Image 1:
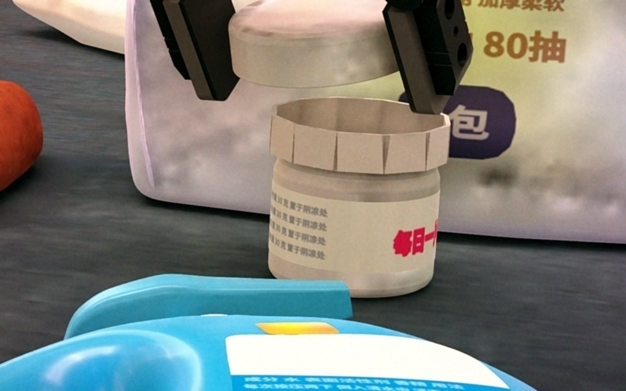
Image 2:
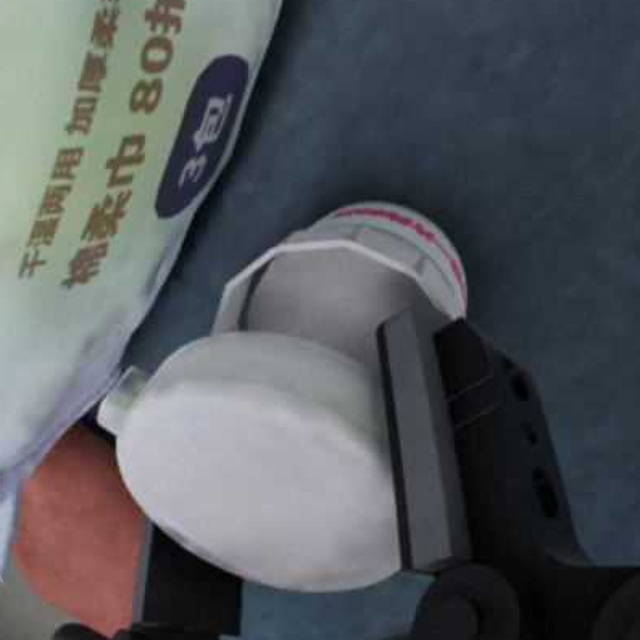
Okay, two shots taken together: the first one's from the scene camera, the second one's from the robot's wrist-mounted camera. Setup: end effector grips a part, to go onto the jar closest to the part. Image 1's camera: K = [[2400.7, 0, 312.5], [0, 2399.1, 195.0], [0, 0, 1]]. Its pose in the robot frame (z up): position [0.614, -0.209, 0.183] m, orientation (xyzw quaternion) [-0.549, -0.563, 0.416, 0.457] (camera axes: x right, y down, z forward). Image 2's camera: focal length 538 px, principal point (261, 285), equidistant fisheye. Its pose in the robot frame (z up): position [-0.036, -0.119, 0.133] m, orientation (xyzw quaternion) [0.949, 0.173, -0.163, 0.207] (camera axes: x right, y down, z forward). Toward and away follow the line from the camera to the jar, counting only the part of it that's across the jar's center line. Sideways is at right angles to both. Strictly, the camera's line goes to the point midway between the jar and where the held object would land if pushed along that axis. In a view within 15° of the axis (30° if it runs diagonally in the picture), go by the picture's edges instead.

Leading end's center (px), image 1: (327, 59)
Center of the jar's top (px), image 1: (360, 115)
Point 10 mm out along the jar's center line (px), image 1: (362, 80)
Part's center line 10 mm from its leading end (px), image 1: (323, 25)
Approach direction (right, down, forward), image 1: [-0.06, 0.97, 0.24]
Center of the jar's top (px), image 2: (331, 370)
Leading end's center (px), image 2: (283, 451)
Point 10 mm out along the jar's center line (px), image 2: (315, 397)
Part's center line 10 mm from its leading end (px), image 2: (265, 494)
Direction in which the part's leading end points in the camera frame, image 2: [0.32, -0.50, 0.80]
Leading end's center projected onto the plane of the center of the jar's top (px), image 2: (310, 407)
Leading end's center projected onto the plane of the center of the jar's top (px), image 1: (323, 112)
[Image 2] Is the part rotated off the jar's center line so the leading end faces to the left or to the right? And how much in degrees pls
Left, 7°
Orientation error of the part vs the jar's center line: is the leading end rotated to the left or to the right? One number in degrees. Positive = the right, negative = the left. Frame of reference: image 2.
-7
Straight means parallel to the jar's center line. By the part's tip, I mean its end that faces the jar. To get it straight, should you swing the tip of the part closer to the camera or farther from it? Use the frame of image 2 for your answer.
farther
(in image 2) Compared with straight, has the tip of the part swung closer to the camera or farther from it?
closer
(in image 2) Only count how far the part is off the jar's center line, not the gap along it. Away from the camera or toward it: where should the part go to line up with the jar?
Toward it
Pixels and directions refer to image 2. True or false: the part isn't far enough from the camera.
False
